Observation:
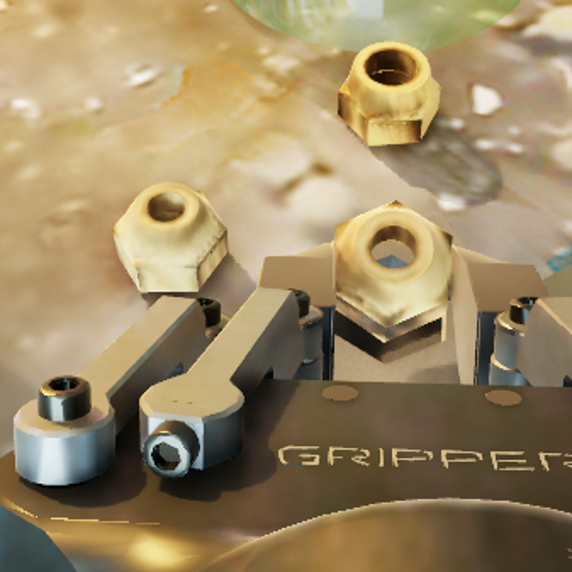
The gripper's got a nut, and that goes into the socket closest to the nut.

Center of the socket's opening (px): (388, 307)
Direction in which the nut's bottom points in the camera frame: [-0.03, 0.46, 0.89]
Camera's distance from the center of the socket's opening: 25.3 cm
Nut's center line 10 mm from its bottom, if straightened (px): (391, 250)
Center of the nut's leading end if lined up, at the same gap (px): (392, 269)
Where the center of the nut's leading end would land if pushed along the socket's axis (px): (385, 317)
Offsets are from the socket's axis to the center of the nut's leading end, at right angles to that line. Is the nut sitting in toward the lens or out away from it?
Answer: in
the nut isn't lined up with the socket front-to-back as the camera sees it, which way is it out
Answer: forward, toward the camera
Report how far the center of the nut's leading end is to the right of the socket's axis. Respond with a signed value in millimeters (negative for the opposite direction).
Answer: -0.4
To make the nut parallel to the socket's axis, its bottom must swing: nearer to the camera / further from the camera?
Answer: Nearer
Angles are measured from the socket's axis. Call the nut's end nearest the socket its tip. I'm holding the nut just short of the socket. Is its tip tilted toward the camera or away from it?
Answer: Away from the camera.
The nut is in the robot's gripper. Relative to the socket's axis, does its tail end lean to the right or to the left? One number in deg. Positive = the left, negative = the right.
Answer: -1.2
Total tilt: 15.7 degrees
